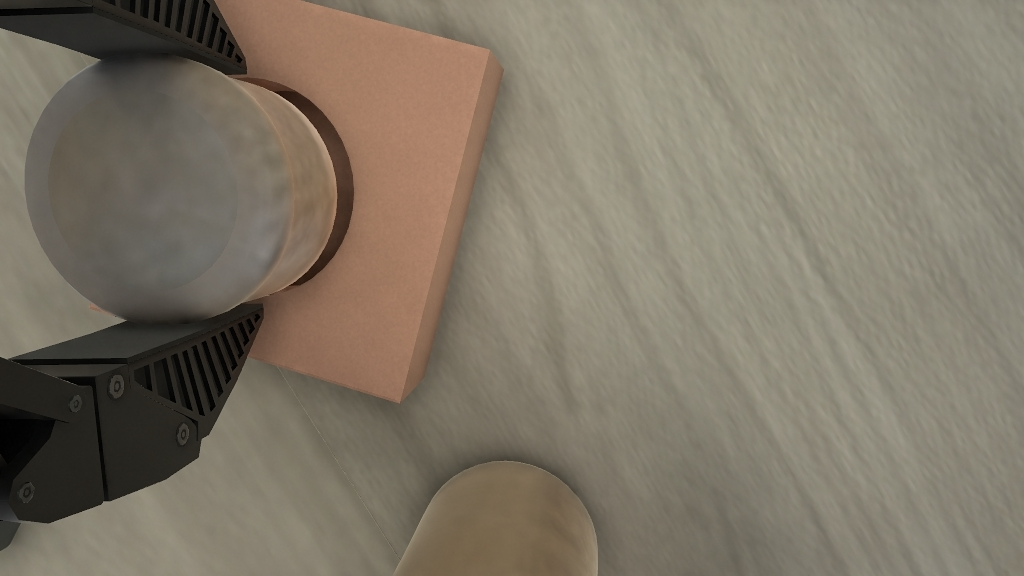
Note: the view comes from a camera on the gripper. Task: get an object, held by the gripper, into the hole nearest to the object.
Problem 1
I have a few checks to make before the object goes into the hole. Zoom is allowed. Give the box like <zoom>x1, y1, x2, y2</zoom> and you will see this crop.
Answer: <zoom>40, 0, 510, 470</zoom>
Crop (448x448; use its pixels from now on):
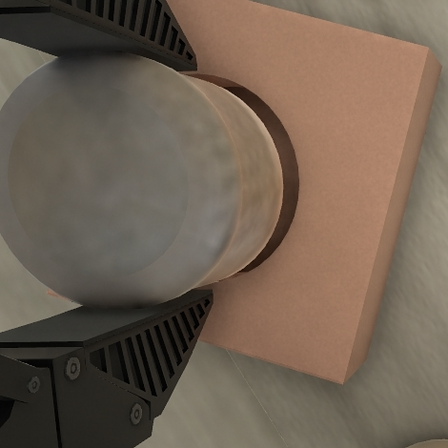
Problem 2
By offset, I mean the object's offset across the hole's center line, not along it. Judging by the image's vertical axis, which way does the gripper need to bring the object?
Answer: Up
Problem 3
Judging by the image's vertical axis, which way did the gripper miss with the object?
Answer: Down
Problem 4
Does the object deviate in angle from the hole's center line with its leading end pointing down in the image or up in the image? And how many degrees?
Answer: 1 degree up
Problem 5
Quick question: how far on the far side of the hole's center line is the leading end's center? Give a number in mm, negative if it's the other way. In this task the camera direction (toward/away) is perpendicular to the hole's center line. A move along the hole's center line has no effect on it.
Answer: 0.9
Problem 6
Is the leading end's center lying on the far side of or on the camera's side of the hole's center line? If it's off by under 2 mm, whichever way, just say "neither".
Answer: neither
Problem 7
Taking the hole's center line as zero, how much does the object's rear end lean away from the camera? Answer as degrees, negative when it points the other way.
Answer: -1
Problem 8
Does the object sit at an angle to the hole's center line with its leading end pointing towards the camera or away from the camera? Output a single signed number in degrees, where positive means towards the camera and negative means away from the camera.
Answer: -1
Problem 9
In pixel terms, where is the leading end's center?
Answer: x=185, y=183
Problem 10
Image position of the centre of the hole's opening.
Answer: x=199, y=180
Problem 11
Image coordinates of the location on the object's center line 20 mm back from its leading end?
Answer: x=150, y=183
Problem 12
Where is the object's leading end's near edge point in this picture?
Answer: x=284, y=185
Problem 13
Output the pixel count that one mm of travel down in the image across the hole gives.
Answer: 3.1
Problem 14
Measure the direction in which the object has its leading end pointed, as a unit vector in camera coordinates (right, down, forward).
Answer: [0.10, -0.14, 0.99]
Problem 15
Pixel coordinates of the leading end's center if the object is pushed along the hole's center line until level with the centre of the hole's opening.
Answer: x=197, y=183
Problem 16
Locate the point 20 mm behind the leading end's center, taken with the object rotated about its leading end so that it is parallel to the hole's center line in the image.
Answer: x=148, y=182
